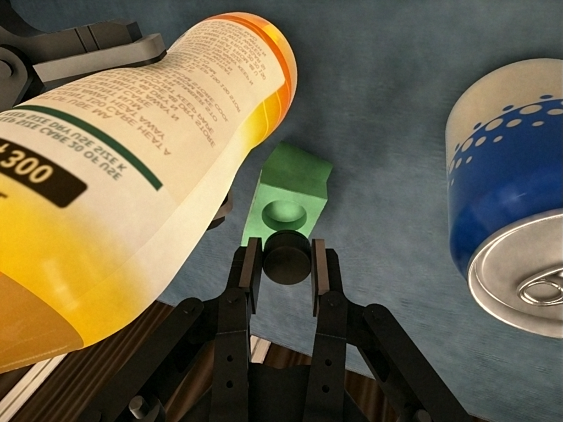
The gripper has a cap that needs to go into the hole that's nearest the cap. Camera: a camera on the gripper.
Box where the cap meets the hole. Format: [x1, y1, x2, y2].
[210, 170, 350, 310]
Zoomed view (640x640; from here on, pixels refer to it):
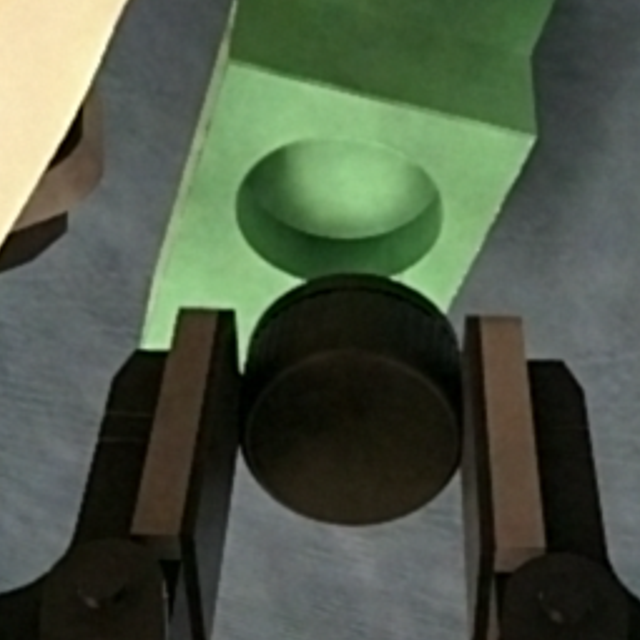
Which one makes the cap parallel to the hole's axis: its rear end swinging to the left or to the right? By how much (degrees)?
1° left
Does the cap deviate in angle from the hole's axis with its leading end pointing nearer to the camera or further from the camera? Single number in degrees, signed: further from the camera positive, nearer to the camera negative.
15
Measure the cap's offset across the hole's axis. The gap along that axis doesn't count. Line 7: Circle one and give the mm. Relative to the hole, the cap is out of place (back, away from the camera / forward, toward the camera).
Back, away from the camera, 1.5 mm
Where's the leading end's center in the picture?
[353, 363]
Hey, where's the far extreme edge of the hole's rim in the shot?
[335, 285]
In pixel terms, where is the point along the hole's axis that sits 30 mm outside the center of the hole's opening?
[328, 372]
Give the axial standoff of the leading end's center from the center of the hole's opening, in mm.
26.9
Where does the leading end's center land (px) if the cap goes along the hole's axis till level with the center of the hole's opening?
[360, 223]
